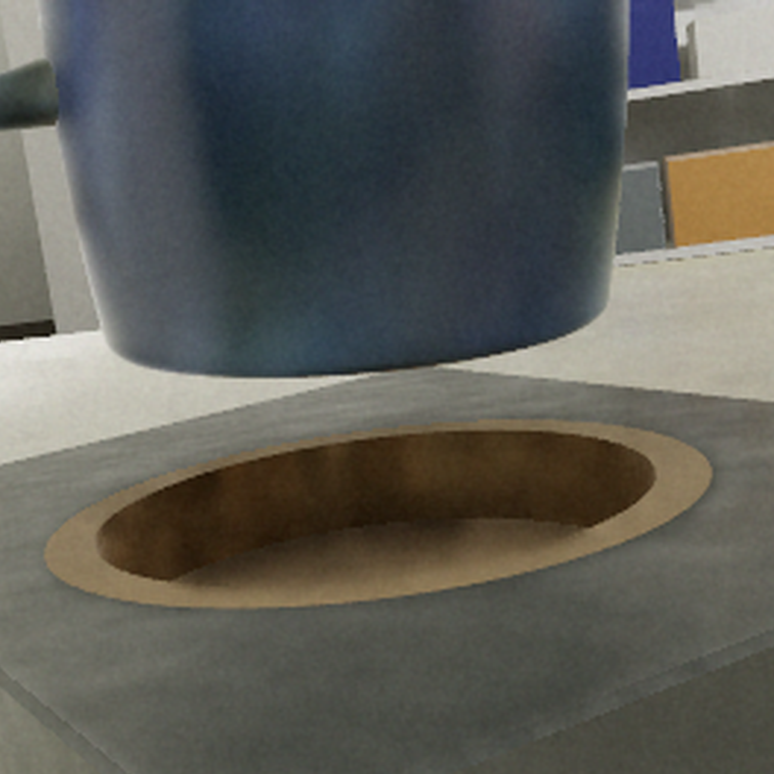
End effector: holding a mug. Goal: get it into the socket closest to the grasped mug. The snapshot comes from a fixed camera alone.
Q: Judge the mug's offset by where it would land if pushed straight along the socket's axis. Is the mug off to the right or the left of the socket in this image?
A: The right
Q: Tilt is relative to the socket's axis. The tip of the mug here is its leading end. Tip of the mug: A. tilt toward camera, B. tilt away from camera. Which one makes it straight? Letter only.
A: A
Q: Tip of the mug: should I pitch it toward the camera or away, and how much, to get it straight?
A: Toward, 3°
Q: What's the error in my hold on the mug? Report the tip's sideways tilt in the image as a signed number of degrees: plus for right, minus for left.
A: -3°
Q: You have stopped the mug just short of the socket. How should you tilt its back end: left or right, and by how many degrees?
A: Left, 3°
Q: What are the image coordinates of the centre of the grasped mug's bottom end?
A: [353, 325]
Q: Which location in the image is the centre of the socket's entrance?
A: [367, 495]
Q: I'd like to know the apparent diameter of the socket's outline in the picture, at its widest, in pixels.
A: 565 px
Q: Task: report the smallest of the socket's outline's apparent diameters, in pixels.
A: 141 px
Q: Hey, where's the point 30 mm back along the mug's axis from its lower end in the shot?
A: [331, 40]
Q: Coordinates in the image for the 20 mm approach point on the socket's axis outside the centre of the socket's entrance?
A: [343, 318]
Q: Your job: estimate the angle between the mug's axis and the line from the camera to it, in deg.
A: 80°
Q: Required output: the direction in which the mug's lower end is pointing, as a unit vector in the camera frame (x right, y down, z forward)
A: [0.10, 0.97, 0.24]
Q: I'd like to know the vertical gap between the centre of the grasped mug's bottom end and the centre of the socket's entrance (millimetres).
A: 19.2 mm
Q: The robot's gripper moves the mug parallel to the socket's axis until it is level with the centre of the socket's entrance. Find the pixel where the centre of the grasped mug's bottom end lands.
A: [376, 495]
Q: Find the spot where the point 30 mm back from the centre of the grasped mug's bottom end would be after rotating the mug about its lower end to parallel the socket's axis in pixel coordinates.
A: [314, 43]
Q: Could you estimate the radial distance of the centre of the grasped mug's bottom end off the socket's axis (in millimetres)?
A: 0.9 mm
